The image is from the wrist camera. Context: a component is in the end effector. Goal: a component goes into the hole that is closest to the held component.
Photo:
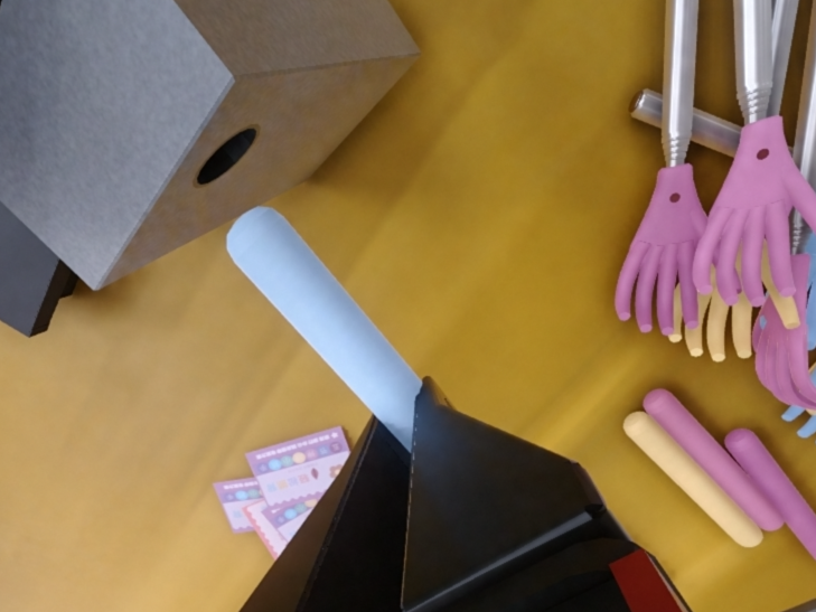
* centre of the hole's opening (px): [227, 157]
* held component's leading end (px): [240, 217]
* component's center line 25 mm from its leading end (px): [325, 315]
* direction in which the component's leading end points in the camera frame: [-0.62, -0.69, -0.37]
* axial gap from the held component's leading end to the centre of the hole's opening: 11.9 mm
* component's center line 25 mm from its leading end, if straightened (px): [325, 316]
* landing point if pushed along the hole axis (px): [194, 165]
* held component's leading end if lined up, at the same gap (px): [267, 205]
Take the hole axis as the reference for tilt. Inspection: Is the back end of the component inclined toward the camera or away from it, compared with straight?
The back end is inclined 4° away from the camera.
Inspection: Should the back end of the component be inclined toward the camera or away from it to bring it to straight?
The back end should be inclined 4° toward the camera.
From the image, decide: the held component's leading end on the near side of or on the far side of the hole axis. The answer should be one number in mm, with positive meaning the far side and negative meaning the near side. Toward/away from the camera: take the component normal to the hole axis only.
-10.5
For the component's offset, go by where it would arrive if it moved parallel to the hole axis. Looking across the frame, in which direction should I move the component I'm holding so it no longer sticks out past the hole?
To the right.
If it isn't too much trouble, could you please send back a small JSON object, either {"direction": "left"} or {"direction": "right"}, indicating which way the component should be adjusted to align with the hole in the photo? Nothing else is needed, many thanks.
{"direction": "right"}
